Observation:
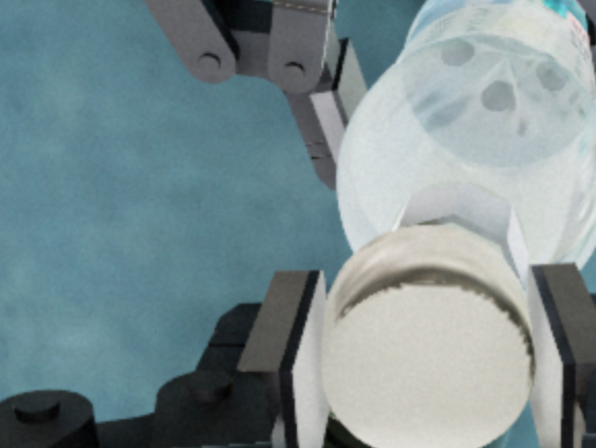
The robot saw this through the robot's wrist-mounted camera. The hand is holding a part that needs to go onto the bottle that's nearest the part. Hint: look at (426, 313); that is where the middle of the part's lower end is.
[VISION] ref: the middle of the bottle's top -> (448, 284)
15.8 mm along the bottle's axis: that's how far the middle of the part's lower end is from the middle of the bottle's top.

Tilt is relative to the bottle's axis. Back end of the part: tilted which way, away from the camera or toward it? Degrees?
Toward the camera, 2.5°

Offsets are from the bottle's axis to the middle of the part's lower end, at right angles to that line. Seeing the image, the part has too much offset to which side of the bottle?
The left

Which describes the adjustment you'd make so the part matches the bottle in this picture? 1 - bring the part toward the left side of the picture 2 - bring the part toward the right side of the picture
2

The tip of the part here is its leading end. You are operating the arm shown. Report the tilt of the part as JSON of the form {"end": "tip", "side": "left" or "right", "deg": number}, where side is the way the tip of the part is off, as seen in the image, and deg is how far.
{"end": "tip", "side": "left", "deg": 8.2}
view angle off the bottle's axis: 27.3 degrees
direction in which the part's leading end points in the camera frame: [-0.02, -0.27, 0.96]
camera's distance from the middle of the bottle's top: 18.1 cm
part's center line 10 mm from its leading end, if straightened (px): (417, 345)
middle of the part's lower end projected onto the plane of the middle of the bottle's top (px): (438, 269)
